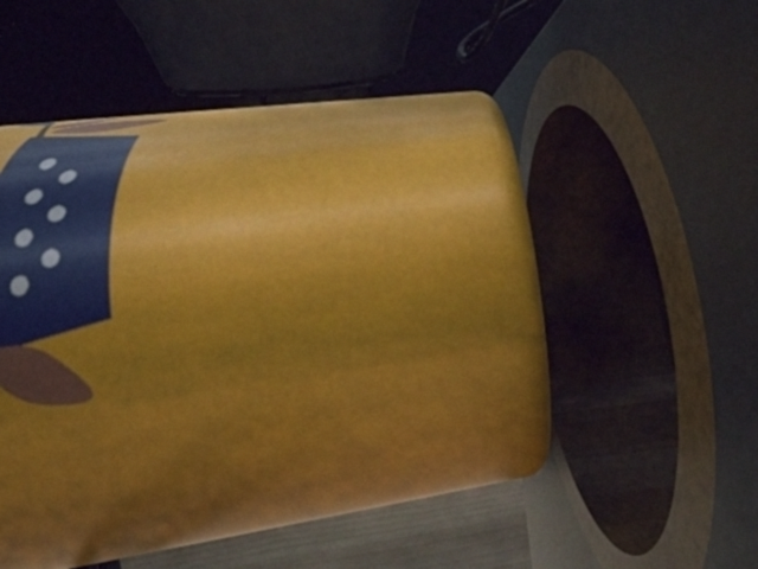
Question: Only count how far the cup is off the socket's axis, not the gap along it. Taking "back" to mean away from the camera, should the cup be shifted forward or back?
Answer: forward
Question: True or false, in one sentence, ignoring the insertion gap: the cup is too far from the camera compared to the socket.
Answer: True, it is too far from the camera.
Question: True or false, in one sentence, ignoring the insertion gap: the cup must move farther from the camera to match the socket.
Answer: False, it must not move farther from the camera.
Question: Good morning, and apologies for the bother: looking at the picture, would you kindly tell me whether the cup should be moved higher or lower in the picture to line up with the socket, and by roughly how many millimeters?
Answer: Lower, by 8 mm
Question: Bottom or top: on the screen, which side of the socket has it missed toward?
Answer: top
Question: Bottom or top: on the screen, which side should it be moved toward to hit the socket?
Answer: bottom
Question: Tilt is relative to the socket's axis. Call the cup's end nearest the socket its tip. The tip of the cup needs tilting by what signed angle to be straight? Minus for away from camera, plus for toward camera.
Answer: -5°
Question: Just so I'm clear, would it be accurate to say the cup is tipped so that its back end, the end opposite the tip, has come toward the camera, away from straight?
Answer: No
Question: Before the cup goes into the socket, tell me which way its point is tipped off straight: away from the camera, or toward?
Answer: Toward
